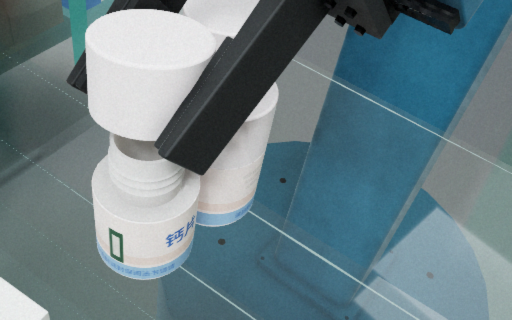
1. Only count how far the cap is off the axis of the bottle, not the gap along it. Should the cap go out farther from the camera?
No
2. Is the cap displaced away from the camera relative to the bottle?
Yes
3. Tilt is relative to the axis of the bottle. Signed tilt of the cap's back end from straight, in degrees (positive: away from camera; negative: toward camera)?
+9°
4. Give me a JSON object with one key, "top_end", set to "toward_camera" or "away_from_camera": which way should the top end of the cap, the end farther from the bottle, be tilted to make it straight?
{"top_end": "toward_camera"}
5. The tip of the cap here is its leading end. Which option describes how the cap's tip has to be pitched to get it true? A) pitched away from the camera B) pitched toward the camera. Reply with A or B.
A
